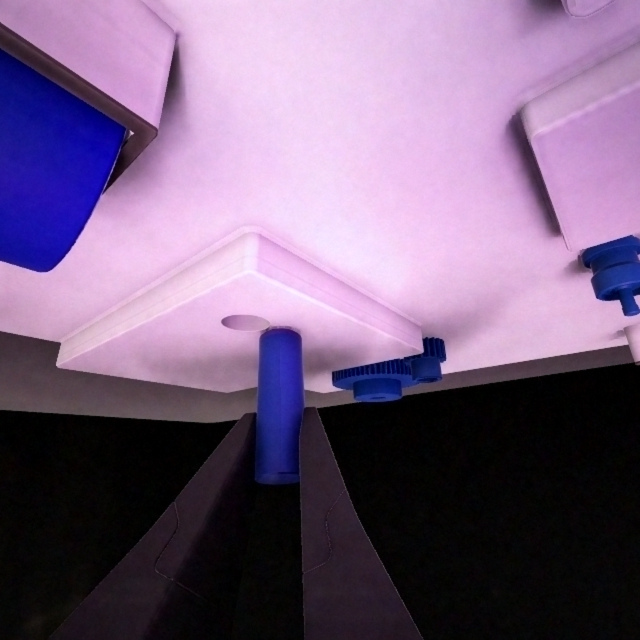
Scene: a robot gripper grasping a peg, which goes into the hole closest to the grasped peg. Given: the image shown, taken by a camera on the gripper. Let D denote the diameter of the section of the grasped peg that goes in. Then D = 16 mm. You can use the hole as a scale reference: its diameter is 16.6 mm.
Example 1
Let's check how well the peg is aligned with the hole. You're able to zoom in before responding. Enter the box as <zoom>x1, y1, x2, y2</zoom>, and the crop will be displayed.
<zoom>150, 250, 410, 510</zoom>
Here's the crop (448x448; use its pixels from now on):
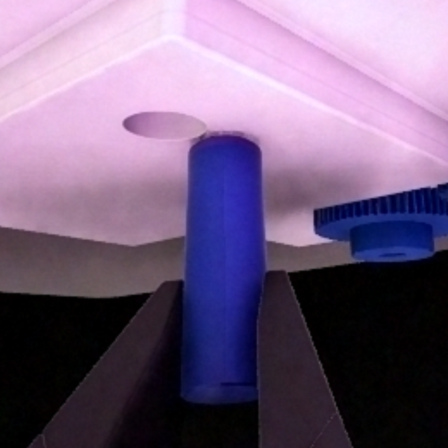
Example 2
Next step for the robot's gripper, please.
Tilt the peg's tail end 13.3 deg away from the camera, pivoting on its leading end. Shift the peg 12.8 mm left and 7.4 mm toward the camera. Then slide it straight in.
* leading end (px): (225, 153)
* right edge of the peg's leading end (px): (261, 154)
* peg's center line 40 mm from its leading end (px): (226, 340)
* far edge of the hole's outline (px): (166, 140)
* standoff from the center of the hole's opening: 2.9 mm
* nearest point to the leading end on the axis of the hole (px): (164, 140)
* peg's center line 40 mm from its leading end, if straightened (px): (220, 348)
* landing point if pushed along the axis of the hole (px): (225, 141)
